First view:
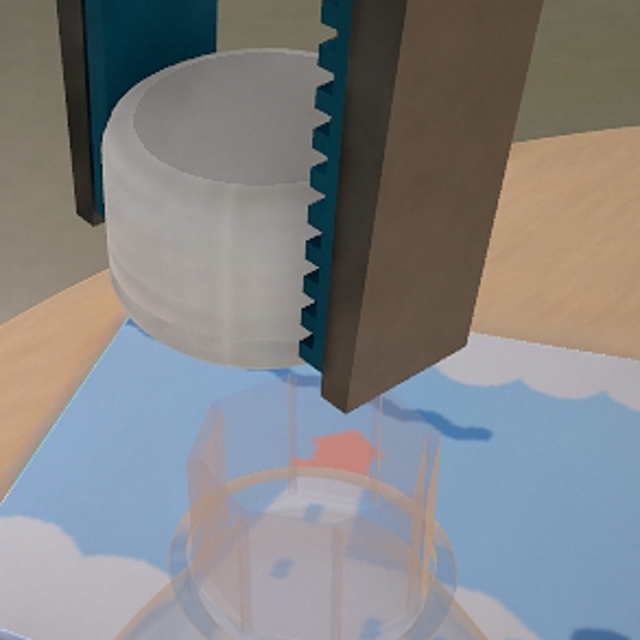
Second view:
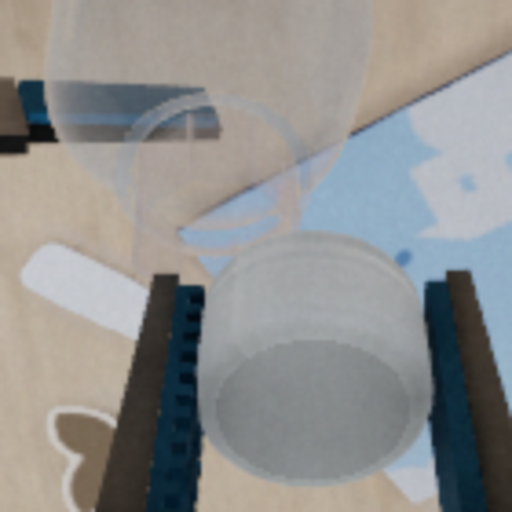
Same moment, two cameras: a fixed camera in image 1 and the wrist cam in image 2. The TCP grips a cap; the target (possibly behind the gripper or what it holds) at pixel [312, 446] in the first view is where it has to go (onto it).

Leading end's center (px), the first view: x=257, y=283
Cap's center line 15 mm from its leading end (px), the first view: x=260, y=170
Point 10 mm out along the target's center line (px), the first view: x=312, y=372
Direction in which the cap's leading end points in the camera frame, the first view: [0.08, 0.76, 0.65]
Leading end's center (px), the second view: x=312, y=310
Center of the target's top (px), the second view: x=216, y=242
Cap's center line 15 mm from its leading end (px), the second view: x=312, y=379
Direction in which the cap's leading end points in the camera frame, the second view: [-0.01, -0.56, 0.83]
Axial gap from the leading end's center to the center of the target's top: 12.6 mm
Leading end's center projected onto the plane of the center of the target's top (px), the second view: x=304, y=259
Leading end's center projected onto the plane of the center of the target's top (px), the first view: x=260, y=374
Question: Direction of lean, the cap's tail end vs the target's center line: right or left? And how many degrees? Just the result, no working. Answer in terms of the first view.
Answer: 2° right
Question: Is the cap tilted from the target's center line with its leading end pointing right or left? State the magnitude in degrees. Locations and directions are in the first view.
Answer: 2° left
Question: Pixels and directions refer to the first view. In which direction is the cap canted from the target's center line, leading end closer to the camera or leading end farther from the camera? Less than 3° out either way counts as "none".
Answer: Farther
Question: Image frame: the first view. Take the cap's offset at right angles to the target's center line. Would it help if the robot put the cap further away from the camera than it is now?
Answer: No
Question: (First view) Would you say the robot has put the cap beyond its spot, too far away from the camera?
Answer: Yes
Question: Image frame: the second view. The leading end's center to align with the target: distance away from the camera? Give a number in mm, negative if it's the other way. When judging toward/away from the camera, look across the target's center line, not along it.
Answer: -5.1
